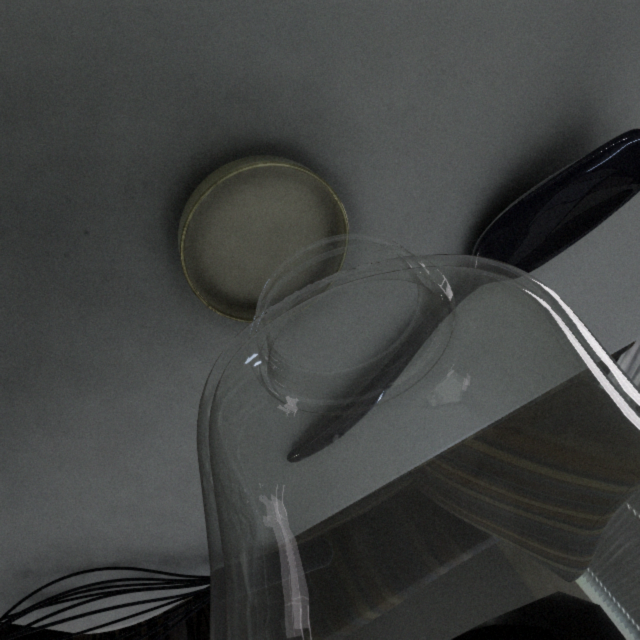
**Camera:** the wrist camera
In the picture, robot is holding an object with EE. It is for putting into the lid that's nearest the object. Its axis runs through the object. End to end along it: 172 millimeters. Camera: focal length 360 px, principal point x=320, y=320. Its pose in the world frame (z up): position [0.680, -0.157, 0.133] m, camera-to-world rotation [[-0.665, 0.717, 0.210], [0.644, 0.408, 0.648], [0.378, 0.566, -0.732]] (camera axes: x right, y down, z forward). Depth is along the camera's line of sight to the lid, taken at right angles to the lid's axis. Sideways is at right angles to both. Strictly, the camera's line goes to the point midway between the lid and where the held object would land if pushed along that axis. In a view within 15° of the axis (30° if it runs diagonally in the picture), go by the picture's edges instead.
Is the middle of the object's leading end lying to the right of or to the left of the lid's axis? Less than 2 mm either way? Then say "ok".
right

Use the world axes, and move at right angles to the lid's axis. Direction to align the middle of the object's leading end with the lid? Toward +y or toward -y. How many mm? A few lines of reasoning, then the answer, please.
Move to the right ≈ -8.2 mm, along [-0.96, 0.27, 0.00]
Move away from the viewer ≈ -14.2 mm, along [0.27, 0.96, 0.00]
y: -8.2 × 0.27 + -14.2 × 0.96 = -15.8 mm
Answer: -y, 15.8 mm

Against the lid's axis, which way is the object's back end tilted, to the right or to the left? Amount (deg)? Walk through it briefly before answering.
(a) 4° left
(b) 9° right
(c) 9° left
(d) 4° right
Leading end at x=342, y=313
50 mm back along its center line: x=397, y=441
If it were straight, that would be at x=432, y=429
The difference has a component of 35.3 px to the left
At about 4.28 px/mm, that's 35.3 / 4.28 = 8.2 mm
Its back end leans asin(8.2 / 50) = 9° that way, so its leading end points to the right
Answer: c

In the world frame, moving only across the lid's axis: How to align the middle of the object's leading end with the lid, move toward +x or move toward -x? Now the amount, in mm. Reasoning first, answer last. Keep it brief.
Move to the right ≈ -8.2 mm, along [-0.96, 0.27, 0.00]
Move away from the viewer ≈ -14.2 mm, along [0.27, 0.96, 0.00]
x: -8.2 × -0.96 + -14.2 × 0.27 = 4.0 mm
Answer: +x, 4.0 mm

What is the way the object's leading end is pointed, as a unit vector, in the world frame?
[-0.14, 0.12, -0.98]

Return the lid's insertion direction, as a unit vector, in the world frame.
[0.00, 0.00, -1.00]

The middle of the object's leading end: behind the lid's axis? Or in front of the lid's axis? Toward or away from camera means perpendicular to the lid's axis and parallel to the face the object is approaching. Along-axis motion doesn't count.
behind

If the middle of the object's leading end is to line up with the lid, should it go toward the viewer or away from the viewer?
toward
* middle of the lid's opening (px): x=271, y=253
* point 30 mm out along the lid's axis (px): x=298, y=293
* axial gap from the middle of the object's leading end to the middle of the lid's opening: 34.8 mm
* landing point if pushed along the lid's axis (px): x=306, y=266
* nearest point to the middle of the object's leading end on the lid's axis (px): x=303, y=301
